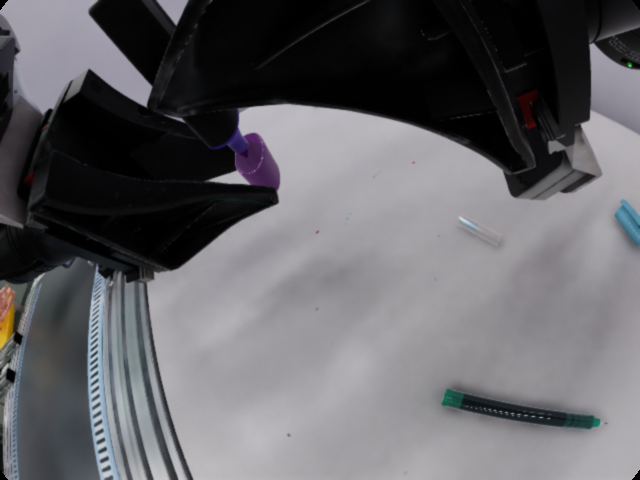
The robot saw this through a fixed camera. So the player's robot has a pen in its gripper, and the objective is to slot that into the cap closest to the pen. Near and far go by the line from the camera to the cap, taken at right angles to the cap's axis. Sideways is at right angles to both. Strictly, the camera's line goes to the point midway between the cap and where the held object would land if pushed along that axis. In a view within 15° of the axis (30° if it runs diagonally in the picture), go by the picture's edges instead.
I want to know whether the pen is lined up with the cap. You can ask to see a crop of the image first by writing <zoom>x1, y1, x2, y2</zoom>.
<zoom>200, 110, 300, 210</zoom>
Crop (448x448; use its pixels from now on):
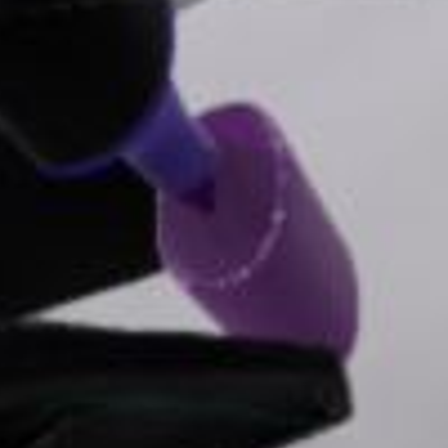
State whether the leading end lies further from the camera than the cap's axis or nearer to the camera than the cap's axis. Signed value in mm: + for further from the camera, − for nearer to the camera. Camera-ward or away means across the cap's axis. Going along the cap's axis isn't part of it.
-2.8
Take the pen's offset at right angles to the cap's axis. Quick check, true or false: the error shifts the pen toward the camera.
True
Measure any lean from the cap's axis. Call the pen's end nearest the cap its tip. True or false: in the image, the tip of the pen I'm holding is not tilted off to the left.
True
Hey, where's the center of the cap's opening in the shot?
(219, 190)
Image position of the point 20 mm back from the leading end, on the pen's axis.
(127, 97)
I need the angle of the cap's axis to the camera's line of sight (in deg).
42°
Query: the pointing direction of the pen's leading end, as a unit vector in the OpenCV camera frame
[0.21, 0.26, 0.94]
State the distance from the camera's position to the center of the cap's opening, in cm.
14.5 cm
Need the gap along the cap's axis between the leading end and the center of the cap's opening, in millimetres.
2.9 mm
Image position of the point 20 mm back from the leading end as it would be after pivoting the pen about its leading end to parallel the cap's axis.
(134, 95)
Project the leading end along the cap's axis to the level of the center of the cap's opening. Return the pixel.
(220, 211)
